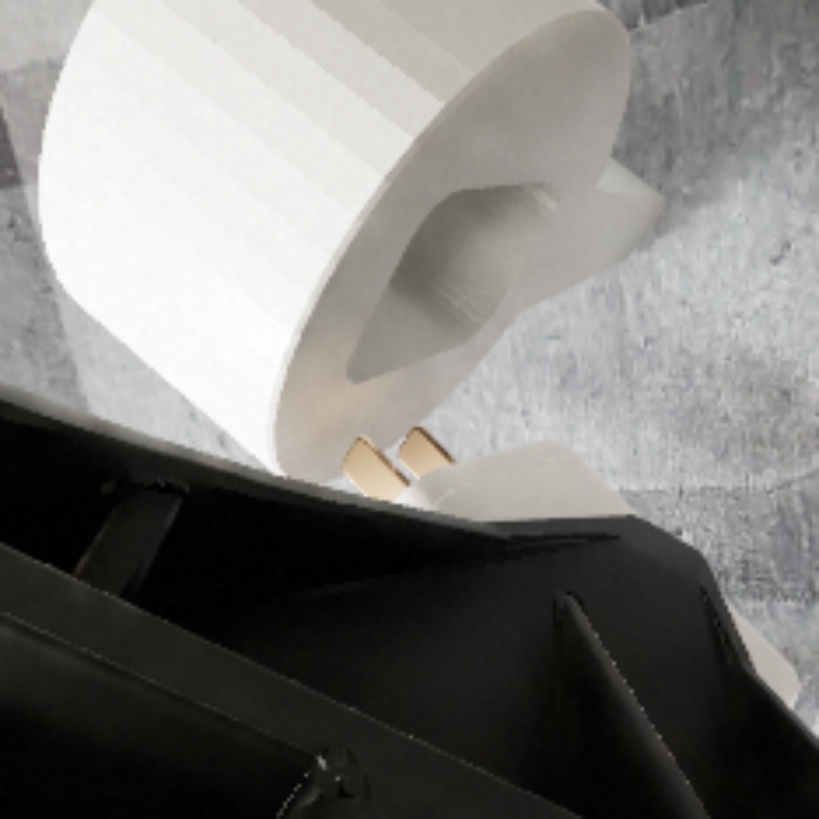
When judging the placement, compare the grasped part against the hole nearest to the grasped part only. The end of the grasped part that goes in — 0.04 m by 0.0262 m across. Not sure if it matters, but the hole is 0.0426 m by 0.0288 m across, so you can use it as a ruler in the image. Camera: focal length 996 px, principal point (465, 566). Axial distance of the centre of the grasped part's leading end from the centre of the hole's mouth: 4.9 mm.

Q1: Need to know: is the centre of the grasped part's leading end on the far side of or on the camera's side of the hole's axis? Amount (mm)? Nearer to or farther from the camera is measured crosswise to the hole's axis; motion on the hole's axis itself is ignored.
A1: far side, 2 mm

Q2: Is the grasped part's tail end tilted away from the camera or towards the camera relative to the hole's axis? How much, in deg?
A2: towards, 7°

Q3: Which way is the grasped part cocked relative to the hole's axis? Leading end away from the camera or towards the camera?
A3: away

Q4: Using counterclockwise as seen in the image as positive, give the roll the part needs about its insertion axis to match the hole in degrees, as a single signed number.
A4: 2

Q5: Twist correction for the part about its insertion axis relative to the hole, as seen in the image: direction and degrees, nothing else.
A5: counterclockwise 2°

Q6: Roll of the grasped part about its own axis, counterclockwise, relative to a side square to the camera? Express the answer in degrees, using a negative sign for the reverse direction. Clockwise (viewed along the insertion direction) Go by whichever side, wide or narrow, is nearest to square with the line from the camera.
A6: +32

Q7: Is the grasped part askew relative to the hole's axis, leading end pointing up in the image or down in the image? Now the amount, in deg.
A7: up, 5°

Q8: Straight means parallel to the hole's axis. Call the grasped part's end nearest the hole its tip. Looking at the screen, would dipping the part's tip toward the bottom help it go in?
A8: Yes

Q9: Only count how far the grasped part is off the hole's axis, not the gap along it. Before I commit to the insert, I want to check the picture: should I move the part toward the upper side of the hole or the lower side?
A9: Move it toward the upper side in the picture.

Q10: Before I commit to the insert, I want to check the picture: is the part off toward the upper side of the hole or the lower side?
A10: It's off toward the lower side in the picture.

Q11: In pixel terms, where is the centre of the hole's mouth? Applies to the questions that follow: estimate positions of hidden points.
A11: (460, 279)

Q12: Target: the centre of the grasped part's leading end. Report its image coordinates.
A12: (380, 444)

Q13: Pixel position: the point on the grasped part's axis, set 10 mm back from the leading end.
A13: (426, 493)

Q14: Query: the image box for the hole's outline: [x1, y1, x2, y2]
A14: [330, 179, 574, 394]

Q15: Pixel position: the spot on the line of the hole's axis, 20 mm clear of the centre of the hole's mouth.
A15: (573, 369)

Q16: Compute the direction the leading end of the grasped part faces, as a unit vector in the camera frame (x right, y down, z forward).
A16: [-0.66, -0.71, 0.25]

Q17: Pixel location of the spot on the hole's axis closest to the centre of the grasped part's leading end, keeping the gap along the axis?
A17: (488, 301)

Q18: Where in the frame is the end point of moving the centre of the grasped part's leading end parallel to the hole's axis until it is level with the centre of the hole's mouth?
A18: (354, 422)
